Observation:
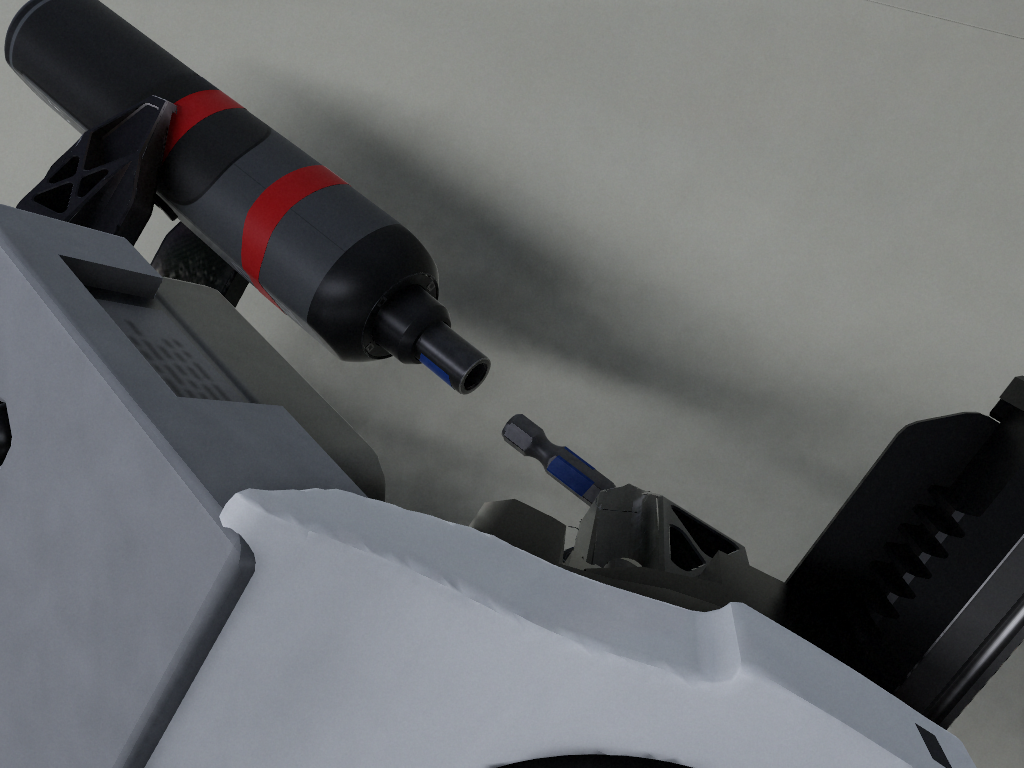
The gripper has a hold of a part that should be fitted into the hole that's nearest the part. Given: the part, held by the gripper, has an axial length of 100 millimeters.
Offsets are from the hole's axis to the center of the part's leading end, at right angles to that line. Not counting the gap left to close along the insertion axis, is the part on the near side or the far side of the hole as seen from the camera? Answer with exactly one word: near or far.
near

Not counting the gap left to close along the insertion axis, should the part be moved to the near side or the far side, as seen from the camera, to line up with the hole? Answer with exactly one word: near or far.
far

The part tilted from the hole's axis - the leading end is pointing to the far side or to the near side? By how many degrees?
Near side, 6°
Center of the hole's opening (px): [475, 376]
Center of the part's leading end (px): [509, 424]
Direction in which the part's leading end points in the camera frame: [-0.77, -0.57, 0.28]

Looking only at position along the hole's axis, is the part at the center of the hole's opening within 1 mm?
No
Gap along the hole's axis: 14.7 mm
